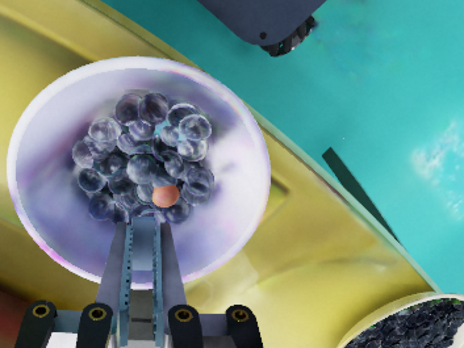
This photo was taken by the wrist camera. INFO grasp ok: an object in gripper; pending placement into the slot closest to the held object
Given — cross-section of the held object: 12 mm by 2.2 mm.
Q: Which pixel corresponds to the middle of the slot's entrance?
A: (141, 320)
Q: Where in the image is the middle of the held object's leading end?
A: (142, 269)
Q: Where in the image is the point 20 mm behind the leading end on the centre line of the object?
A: (143, 240)
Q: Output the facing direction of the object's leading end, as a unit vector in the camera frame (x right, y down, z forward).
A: [-0.06, 0.78, 0.62]
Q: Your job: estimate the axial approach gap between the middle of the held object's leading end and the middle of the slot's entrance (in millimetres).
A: 40
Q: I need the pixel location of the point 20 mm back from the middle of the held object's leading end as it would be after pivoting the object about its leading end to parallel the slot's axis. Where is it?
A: (145, 241)
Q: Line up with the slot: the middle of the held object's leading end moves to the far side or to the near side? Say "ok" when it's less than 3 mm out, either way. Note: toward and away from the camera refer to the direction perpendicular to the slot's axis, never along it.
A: Near side
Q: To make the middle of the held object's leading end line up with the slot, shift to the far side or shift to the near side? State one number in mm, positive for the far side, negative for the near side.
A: -4
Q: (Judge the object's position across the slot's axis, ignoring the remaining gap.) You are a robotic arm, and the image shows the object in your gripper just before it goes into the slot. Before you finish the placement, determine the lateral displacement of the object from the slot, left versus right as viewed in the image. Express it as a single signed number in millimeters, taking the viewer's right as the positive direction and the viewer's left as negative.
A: -3 mm
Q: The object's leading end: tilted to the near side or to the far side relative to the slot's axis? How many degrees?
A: 1° to the near side
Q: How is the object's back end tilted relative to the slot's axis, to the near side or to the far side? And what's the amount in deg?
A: 1° to the far side
